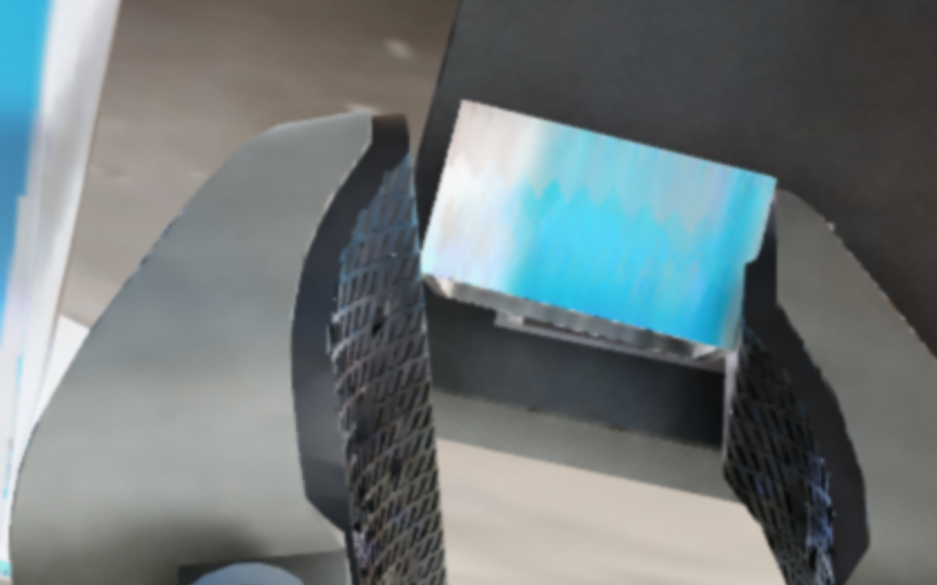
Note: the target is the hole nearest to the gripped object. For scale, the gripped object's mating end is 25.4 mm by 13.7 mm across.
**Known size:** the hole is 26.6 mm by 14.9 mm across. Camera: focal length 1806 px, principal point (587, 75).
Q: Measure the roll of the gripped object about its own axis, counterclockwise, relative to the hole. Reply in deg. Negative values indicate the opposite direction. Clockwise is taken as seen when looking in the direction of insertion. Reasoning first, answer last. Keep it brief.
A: Across its leading end, its midline runs from (454, 221) to (723, 289)
Matched to the hole, that would run from (453, 226) to (724, 285)
So it's rolled about 2° clockwise
Answer: -2
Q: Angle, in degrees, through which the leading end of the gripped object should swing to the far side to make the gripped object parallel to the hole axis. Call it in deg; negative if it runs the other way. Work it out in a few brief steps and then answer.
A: If it were straight, the gripped object would be seen about 18° from end-on
It's seen about 6° from end-on
Its back end leans 18 - 6 = 12° to the near side, so its leading end points to the far side
Answer: -12
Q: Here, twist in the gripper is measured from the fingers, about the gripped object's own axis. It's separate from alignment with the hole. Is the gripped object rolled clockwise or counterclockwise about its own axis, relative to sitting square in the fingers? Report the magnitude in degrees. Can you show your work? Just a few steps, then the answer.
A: Across its leading end, its midline runs from (454, 221) to (723, 289)
Square in the fingers, that would run from (450, 259) to (727, 251)
So it's rolled about 16° clockwise
Answer: 16° clockwise
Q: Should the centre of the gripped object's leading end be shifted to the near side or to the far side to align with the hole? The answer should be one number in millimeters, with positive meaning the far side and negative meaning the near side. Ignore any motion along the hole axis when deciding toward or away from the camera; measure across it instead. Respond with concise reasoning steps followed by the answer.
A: Leading end at (588, 255), hole at (666, 273)
Gap along the axis ≈ 2.7 mm
Pushed straight in, it lands at (588, 264)
Its miss has a component of 2.3 px to the far side
Scale that way ≈ 10.4 px/mm
Offset = 2.3 / 10.4 = 0.2 mm
Answer: -0.2
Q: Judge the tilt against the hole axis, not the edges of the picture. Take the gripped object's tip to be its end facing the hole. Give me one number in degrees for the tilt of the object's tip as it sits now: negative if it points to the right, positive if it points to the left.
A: +2°
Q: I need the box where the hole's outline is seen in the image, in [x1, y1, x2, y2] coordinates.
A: [507, 171, 821, 381]
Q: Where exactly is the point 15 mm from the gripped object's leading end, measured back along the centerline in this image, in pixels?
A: (591, 238)
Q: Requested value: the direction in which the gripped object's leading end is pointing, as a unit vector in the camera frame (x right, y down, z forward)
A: [-0.01, 0.19, 0.98]
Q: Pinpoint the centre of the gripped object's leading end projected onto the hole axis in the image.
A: (667, 265)
